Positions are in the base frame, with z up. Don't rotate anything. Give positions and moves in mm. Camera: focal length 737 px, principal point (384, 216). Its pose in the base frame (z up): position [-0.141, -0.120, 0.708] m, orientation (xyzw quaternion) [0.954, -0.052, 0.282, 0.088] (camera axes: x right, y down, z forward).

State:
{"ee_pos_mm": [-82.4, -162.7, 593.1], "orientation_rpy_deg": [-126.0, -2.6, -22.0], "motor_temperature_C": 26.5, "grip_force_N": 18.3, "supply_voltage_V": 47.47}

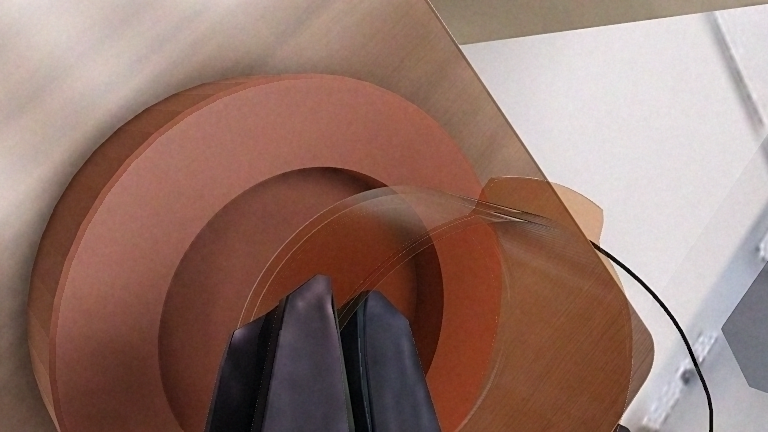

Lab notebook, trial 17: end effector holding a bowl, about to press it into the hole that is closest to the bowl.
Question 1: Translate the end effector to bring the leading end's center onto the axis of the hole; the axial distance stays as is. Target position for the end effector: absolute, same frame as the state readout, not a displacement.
[-89.8, -162.5, 593.1]

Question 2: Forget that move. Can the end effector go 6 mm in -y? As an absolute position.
[-82.4, -168.7, 593.1]
